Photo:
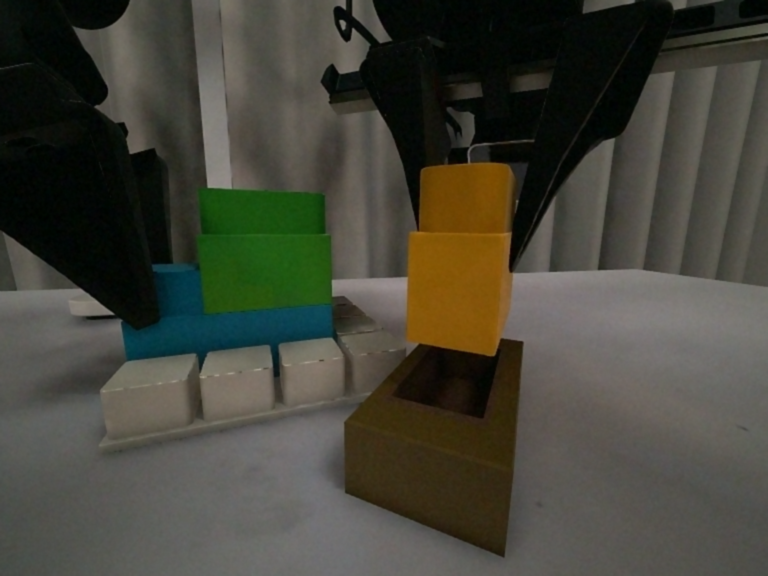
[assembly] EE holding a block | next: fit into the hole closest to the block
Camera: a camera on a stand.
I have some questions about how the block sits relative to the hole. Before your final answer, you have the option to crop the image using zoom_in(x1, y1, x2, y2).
zoom_in(220, 60, 660, 500)
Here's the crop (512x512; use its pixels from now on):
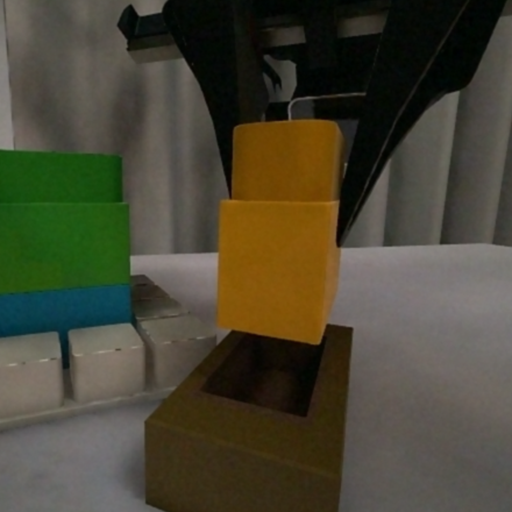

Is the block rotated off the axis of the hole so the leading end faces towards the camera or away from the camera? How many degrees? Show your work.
If it were straight, the block would be seen about 73° from end-on
It's seen about 73° from end-on
Its tail end leans 73 - 73 = 0°
Final answer: 0°

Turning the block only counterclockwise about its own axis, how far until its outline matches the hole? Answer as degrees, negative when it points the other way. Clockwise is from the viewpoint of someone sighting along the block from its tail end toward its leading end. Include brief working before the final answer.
Across its leading end, its midline runs from (246, 300) to (330, 312)
Matched to the hole, that would run from (245, 300) to (330, 312)
So it's rolled about 1° clockwise
Final answer: 1

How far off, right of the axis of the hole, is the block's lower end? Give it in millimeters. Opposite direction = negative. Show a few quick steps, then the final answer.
Leading end at (286, 306), hole at (273, 359)
Gap along the axis ≈ 19.3 mm
Pushed straight in, it lands at (282, 357)
Its miss has a component of 9.4 px right
Scale that way ≈ 2.85 px/mm
Offset = 9.4 / 2.85 = 3.3 mm
Final answer: 3.3

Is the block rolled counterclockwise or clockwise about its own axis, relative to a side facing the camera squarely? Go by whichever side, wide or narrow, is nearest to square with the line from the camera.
Clockwise

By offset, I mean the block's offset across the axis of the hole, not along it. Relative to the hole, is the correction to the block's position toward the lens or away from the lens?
Toward the lens

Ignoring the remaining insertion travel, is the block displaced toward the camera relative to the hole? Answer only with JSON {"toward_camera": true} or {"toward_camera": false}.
{"toward_camera": false}

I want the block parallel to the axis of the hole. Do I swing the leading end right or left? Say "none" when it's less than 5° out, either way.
none
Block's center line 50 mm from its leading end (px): (296, 159)
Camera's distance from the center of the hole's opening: 14.2 cm
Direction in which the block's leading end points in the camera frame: [-0.01, 0.98, 0.20]
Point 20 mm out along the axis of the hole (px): (276, 305)
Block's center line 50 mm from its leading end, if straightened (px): (296, 159)
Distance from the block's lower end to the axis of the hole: 4.2 mm
